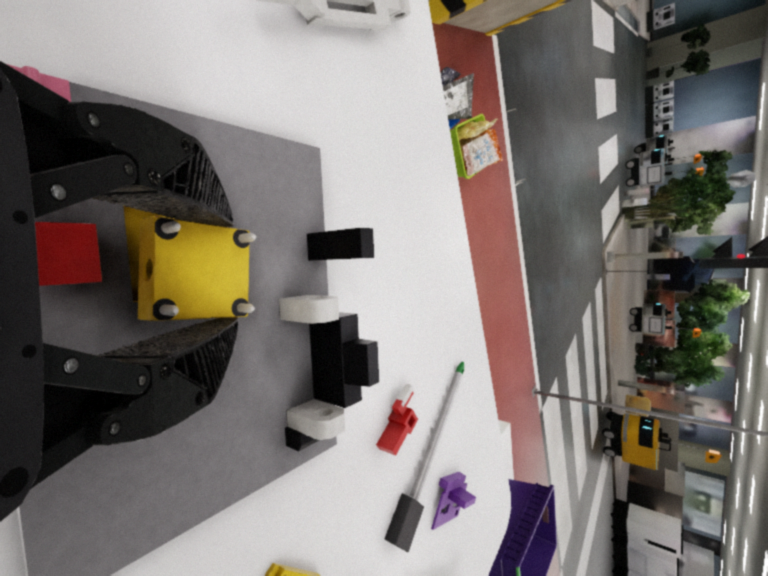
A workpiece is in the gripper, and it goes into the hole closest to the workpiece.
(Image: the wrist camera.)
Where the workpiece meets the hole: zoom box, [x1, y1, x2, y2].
[40, 140, 300, 400]
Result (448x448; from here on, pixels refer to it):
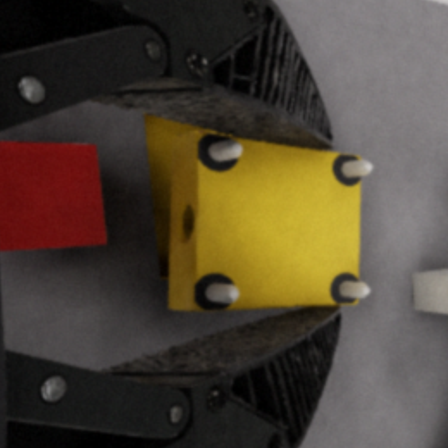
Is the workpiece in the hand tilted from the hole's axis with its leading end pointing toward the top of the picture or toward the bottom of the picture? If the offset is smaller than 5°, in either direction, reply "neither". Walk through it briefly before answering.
Leading end at (256, 227)
30 mm back along its center line: (306, 225)
If it were straight, that would be at (305, 226)
The difference has a component of 1.1 px toward the top of the picture
At about 3.74 px/mm, that's 1.1 / 3.74 = 0.3 mm
Its tail end leans asin(0.3 / 30) = 1° that way, so its leading end points toward the bottom of the picture
Answer: neither
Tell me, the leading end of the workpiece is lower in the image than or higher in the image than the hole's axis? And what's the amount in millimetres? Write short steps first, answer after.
Leading end at (256, 227), hole at (242, 194)
Gap along the axis ≈ 8.8 mm
Pushed straight in, it lands at (243, 227)
Its miss has a component of 33.0 px toward the bottom of the picture
Scale that way ≈ 3.29 px/mm
Offset = 33.0 / 3.29 = 10.0 mm
Answer: 10.0 mm lower
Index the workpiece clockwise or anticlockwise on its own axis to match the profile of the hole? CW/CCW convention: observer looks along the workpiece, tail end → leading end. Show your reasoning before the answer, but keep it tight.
Across its leading end, its midline runs from (254, 304) to (258, 150)
Matched to the hole, that would run from (263, 303) to (249, 150)
So it's rolled about 6° clockwise
Answer: anticlockwise
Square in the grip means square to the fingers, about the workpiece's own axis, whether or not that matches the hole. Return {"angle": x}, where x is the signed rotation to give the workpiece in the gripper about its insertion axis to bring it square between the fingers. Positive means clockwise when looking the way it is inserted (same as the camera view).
{"angle": -4}
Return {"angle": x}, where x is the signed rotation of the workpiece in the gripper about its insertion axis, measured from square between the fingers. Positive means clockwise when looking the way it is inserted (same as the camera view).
{"angle": 4}
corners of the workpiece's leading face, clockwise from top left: (170, 138), (330, 161), (327, 301), (166, 307)
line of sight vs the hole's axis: 22°
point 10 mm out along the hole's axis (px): (256, 193)
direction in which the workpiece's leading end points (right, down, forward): [-0.78, -0.01, 0.62]
